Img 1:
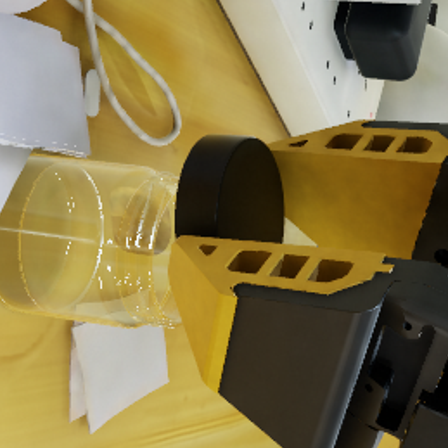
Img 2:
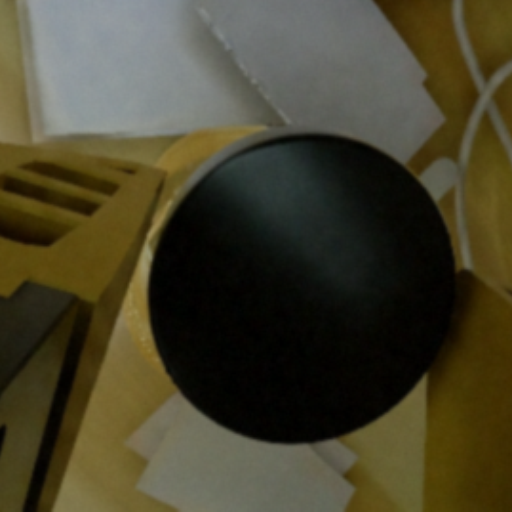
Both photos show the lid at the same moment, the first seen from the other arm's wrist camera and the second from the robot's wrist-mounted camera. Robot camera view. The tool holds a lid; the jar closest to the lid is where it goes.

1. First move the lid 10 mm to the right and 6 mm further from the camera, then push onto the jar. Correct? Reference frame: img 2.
Not yet. That move goes the wrong way. Swing the lid's back end 3° further from the camera, pivoting on its leading end. Move the lid 10 mm to the left and 6 mm further from the camera. Then guide it straight on.
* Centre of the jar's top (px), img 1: [184, 254]
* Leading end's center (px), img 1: [210, 219]
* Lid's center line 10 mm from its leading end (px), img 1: [241, 221]
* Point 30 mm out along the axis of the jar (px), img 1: [277, 267]
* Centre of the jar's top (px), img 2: [245, 293]
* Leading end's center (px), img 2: [296, 267]
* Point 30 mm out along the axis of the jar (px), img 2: [255, 378]
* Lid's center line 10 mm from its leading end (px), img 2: [304, 286]
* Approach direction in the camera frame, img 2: [-0.14, -0.18, 0.97]
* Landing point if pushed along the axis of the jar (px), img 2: [291, 252]
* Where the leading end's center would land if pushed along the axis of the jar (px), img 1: [187, 216]
